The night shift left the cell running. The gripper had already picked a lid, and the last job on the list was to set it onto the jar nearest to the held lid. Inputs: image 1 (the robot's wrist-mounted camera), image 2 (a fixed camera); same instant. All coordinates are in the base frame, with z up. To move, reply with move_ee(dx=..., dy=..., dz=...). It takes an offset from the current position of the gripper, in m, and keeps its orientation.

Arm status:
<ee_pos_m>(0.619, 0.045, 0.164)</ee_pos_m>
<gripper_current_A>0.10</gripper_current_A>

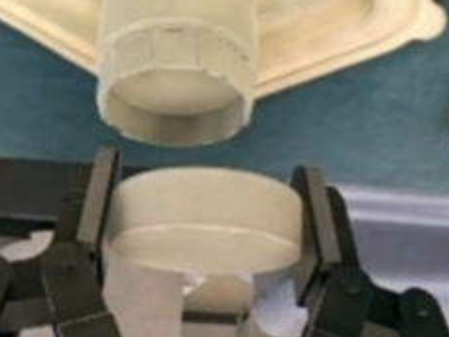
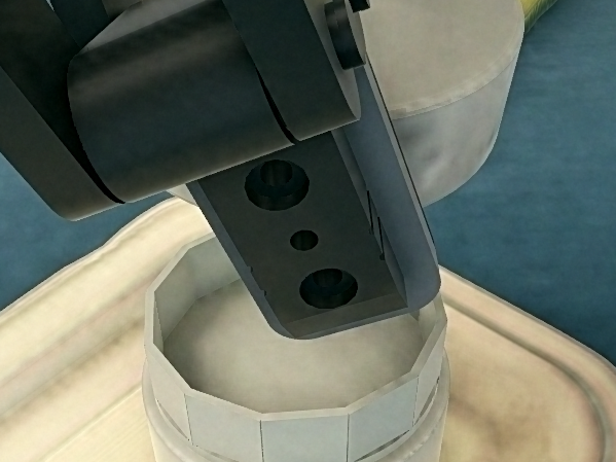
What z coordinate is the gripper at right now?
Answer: 0.164 m
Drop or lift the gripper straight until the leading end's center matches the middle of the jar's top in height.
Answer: move_ee(dx=0.000, dy=0.000, dz=-0.028)
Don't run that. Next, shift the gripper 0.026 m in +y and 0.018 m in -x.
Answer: move_ee(dx=-0.018, dy=0.026, dz=0.000)
